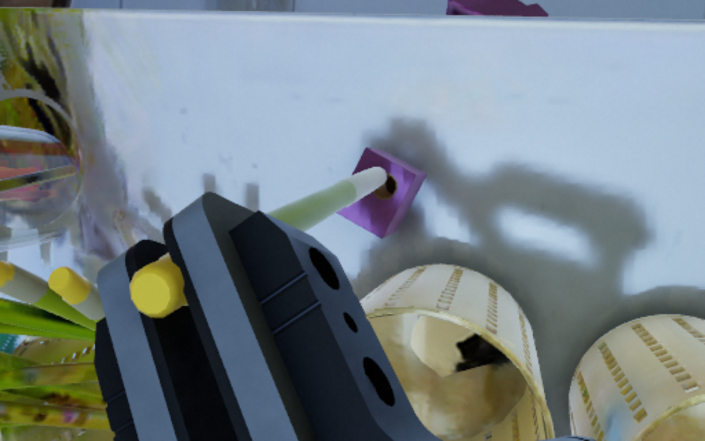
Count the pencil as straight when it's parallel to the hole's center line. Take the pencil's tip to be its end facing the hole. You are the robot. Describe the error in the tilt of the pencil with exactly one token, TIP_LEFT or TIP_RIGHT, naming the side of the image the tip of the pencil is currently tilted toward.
TIP_LEFT
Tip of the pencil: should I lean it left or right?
Right.
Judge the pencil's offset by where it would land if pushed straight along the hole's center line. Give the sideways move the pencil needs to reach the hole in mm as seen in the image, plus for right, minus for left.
+1.1 mm
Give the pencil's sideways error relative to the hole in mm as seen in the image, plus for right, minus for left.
-1.1 mm
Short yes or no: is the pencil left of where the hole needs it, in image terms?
Yes
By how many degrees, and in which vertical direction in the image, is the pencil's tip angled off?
4° up
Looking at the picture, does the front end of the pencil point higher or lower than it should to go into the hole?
higher
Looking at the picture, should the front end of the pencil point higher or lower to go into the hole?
lower
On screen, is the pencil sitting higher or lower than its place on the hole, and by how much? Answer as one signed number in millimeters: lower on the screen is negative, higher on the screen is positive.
+3.9 mm
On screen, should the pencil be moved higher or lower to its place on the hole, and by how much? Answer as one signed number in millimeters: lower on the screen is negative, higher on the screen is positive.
-3.9 mm
